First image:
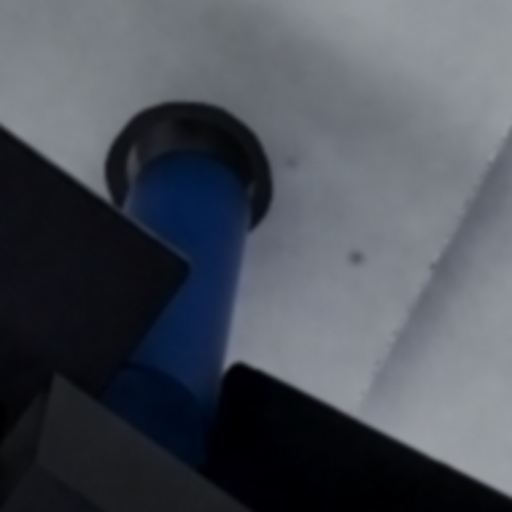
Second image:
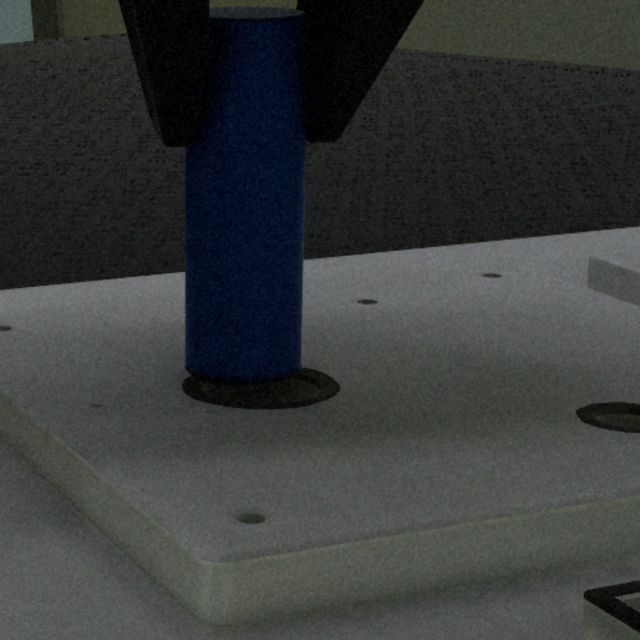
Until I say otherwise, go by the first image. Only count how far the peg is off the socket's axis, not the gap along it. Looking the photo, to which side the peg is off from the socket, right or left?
Right
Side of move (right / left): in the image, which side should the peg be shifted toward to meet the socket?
Left
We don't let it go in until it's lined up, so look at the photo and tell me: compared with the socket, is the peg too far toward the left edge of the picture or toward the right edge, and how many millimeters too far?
Toward the right edge, 1.0 mm
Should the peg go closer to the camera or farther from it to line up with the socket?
Closer
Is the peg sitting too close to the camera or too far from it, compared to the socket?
Too far
